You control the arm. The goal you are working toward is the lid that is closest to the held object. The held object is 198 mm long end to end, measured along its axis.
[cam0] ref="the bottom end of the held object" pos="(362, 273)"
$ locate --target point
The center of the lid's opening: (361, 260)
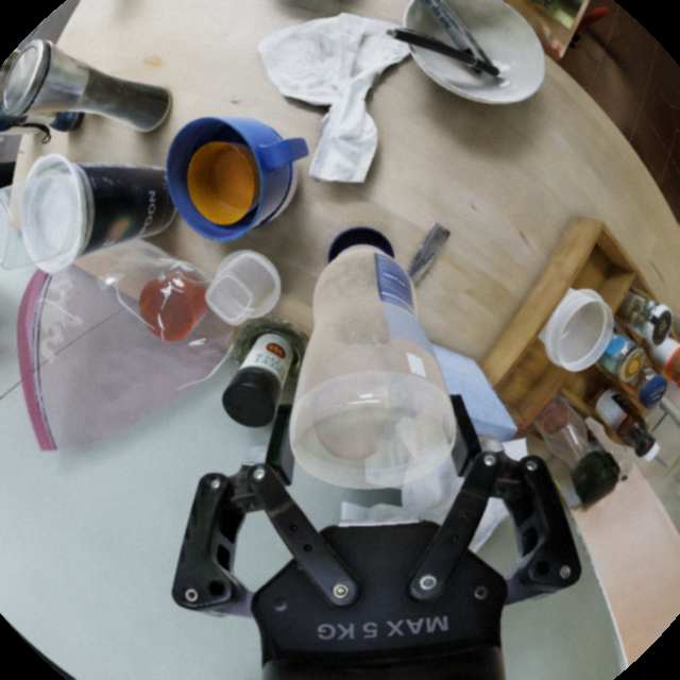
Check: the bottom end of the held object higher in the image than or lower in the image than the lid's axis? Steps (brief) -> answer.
Leading end at (362, 273), lid at (361, 260)
Gap along the axis ≈ 7.8 mm
Pushed straight in, it lands at (362, 271)
Its miss has a component of 11.9 px down in the image
Scale that way ≈ 0.98 px/mm
Offset = 11.9 / 0.98 = 12.1 mm
Final answer: Lower
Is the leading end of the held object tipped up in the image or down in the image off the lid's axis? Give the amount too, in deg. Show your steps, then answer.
Leading end at (362, 273)
50 mm back along its center line: (364, 299)
If it were straight, that would be at (364, 287)
The difference has a component of 11.7 px down in the image
At about 1.16 px/mm, that's 11.7 / 1.16 = 10.1 mm
Its rear end leans asin(10.1 / 50) = 12° that way, so its leading end points up in the image
Final answer: 12° up
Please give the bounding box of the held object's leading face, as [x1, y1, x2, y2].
[331, 244, 393, 300]
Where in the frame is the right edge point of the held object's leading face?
(393, 274)
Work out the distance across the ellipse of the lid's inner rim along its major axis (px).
63
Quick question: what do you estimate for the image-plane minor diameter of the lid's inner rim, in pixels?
61
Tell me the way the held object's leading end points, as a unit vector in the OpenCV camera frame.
[0.03, -0.61, 0.79]
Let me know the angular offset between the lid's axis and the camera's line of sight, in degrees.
11
